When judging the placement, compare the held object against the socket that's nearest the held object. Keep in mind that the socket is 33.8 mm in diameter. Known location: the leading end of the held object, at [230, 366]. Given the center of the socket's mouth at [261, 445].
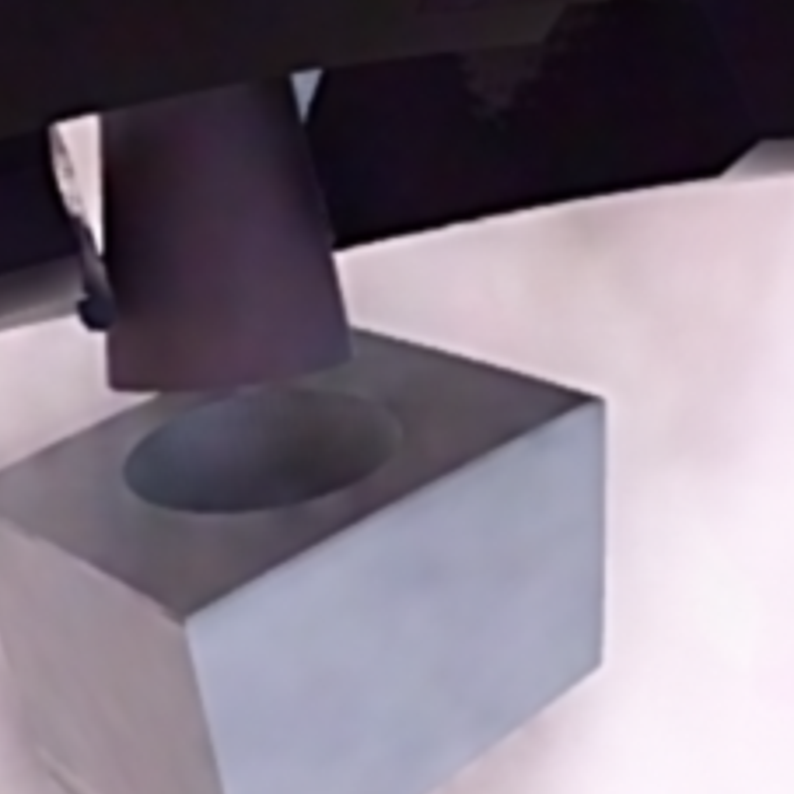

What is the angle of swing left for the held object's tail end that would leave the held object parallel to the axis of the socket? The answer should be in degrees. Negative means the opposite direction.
3
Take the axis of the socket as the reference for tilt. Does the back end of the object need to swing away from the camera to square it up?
No
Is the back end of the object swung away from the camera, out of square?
Yes
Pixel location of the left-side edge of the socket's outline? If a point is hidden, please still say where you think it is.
[122, 470]
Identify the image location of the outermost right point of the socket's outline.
[399, 423]
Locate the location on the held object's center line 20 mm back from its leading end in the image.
[209, 201]
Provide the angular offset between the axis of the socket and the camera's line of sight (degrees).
65 degrees
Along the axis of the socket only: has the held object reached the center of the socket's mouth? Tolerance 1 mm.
no
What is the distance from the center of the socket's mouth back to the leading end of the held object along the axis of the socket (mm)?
10.2 mm
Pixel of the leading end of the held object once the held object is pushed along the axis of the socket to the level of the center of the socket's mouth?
[244, 442]
